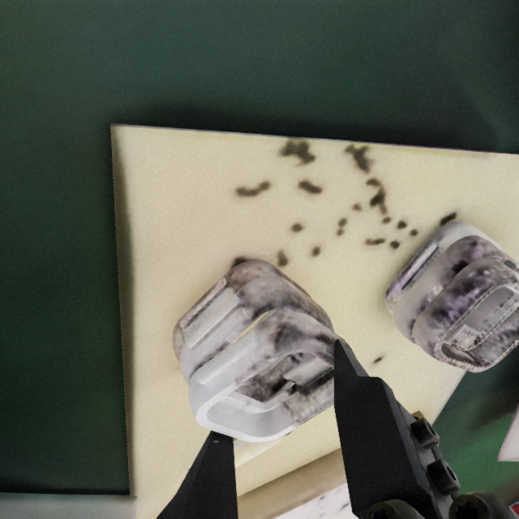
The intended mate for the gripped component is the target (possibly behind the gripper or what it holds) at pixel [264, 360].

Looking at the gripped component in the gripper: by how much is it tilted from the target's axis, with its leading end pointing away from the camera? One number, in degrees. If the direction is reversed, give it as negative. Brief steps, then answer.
If it were straight, the gripped component would be seen about 54° from end-on
It's seen about 57° from end-on
Its back end leans 57 - 54 = 3° further from the camera, so its leading end points nearer to the camera
Final answer: -3
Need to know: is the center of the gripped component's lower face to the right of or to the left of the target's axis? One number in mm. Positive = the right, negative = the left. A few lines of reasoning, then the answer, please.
Leading end at (271, 368), target at (264, 360)
Gap along the axis ≈ 3.9 mm
Pushed straight on, it lands at (267, 360)
Its miss has a component of 2.4 px to the right
Scale that way ≈ 2.93 px/mm
Offset = 2.4 / 2.93 = 0.8 mm
Final answer: 0.8
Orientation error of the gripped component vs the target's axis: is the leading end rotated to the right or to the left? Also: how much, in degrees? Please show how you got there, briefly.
Leading end at (271, 368)
10 mm back along its center line: (278, 395)
If it were straight, that would be at (282, 392)
The difference has a component of 4.0 px to the left
At about 3.17 px/mm, that's 4.0 / 3.17 = 1.3 mm
Its back end leans asin(1.3 / 10) = 7° that way, so its leading end points to the right
Final answer: 7° right
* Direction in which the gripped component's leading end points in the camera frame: [-0.22, -0.63, 0.74]
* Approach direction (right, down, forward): [-0.32, -0.55, 0.77]
